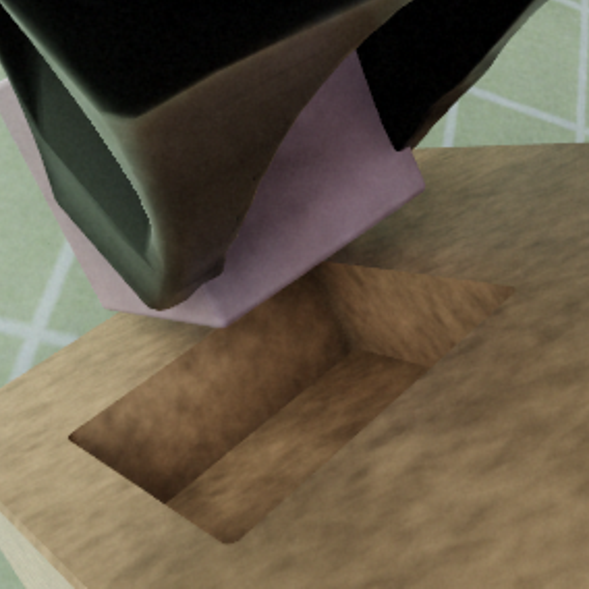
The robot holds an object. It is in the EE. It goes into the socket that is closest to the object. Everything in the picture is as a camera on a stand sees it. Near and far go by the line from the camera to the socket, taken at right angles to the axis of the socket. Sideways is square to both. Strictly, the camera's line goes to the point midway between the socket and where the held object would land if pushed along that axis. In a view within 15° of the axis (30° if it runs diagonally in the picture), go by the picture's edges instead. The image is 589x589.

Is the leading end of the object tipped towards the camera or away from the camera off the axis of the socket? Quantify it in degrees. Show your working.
Leading end at (263, 252)
10 mm back along its center line: (232, 186)
If it were straight, that would be at (232, 187)
The difference has a component of 1.0 px away from the camera
At about 1.76 px/mm, that's 1.0 / 1.76 = 0.6 mm
Its tail end leans asin(0.6 / 10) = 3° that way, so its leading end points towards the camera
=> 3° towards
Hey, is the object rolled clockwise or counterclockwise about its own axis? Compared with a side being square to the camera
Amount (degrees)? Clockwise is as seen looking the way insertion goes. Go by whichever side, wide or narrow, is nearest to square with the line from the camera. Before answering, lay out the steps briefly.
Across its leading end, its midline runs from (155, 321) to (353, 194)
Square to the camera, that would run from (143, 310) to (375, 197)
So it's rolled about 26° counterclockwise
=> 26° counterclockwise
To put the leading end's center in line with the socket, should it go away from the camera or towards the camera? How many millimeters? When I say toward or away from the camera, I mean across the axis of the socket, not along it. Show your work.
Leading end at (263, 252), socket at (284, 365)
Gap along the axis ≈ 4.9 mm
Pushed straight in, it lands at (278, 283)
Its miss has a component of 74.6 px away from the camera
Scale that way ≈ 3.09 px/mm
Offset = 74.6 / 3.09 = 24.1 mm
=> 24.1 mm towards
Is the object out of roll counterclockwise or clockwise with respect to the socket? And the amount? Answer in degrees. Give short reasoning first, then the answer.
Across its leading end, its midline runs from (155, 321) to (353, 194)
Matched to the socket, that would run from (154, 321) to (355, 194)
So it's rolled about 1° counterclockwise
=> 1° counterclockwise
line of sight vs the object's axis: 75°
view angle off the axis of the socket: 65°
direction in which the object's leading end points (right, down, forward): [0.37, 0.90, 0.22]
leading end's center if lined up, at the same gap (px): (265, 327)
